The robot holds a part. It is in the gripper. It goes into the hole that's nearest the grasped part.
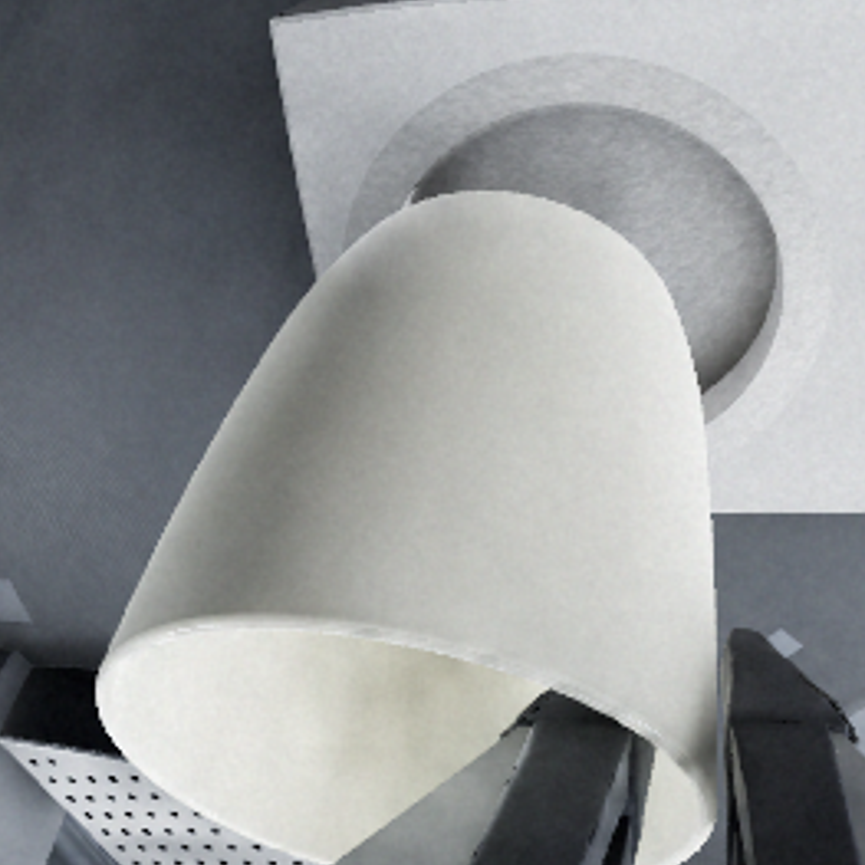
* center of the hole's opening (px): (583, 295)
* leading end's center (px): (506, 328)
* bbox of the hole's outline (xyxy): [387, 103, 784, 459]
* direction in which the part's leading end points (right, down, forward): [0.08, -0.82, 0.57]
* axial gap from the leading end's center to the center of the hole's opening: 6.7 mm
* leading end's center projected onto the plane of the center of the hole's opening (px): (511, 311)
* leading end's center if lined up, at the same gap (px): (580, 312)
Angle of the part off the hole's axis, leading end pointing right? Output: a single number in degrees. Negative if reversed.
0
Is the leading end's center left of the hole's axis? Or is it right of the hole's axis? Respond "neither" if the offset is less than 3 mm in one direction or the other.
left
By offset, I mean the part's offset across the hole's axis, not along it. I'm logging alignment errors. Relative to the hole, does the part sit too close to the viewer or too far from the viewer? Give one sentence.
It sits too far from the viewer.
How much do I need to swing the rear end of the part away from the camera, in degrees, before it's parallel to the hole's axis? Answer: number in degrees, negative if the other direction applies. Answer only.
-14
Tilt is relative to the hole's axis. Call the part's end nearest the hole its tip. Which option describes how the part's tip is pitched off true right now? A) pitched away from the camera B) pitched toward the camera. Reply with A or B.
B
